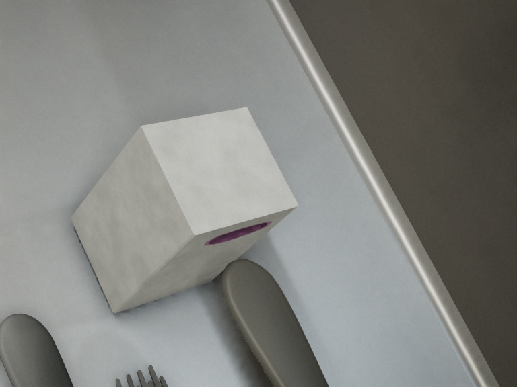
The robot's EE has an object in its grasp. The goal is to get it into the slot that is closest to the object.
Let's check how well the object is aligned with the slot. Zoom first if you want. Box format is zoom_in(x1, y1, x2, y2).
zoom_in(100, 137, 350, 387)
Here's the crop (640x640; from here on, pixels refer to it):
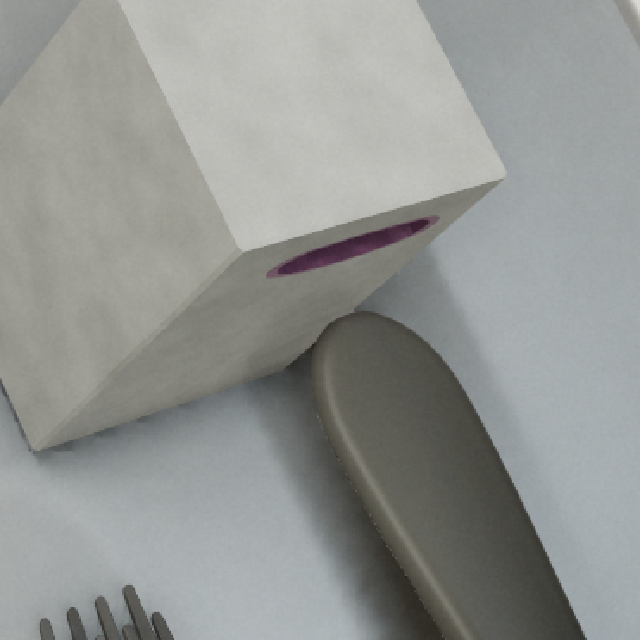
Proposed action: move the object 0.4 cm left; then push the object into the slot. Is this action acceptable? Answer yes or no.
No. That move goes the wrong way. Move the object 0.4 cm right. Then guide it straight in.
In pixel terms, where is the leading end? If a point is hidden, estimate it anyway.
(343,315)
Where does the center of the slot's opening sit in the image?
(353,247)
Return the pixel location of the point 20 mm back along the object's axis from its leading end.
(425,473)
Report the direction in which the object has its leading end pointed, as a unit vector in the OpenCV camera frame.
[-0.46, -0.86, 0.24]
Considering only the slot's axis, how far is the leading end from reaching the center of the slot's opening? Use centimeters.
0.7 cm
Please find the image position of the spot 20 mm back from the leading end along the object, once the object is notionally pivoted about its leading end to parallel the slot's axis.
(422,474)
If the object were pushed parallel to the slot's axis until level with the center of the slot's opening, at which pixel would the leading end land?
(317,263)
